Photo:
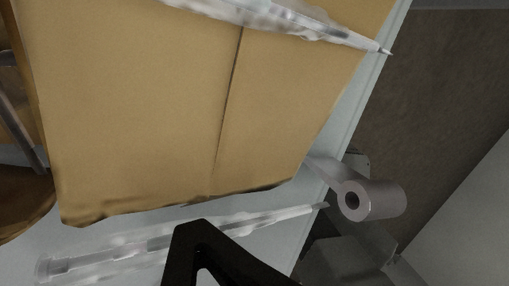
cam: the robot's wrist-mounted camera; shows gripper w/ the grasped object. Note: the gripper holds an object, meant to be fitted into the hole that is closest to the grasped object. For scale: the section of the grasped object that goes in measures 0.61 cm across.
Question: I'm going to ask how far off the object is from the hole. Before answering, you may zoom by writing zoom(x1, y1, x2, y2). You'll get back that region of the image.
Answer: zoom(270, 140, 390, 260)
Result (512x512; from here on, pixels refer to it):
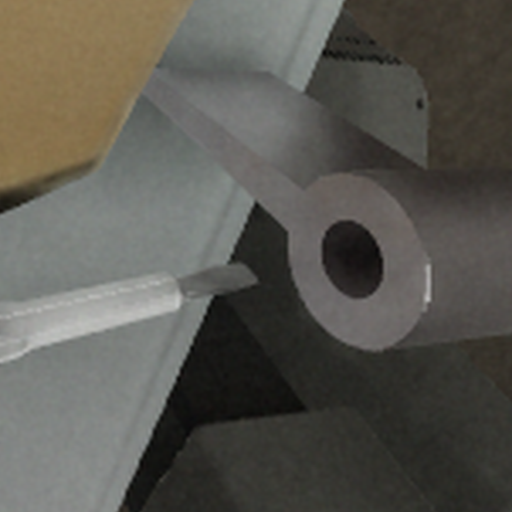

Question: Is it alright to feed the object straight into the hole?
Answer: Not yet. Tilt the object's tail end 6 deg toward the top of the picture and 2 deg to the far side, pivoting on its leading end. Move the object 0.9 cm to the near side. Then guide it straight in.
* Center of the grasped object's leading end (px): (249, 272)
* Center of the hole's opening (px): (351, 259)
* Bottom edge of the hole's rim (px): (359, 299)
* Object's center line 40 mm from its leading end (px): (39, 322)
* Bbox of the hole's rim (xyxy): [321, 219, 383, 299]
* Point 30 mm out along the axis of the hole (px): (196, 271)
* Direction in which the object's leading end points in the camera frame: [0.90, -0.04, 0.44]
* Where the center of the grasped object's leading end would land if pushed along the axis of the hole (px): (311, 267)
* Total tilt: 7 deg
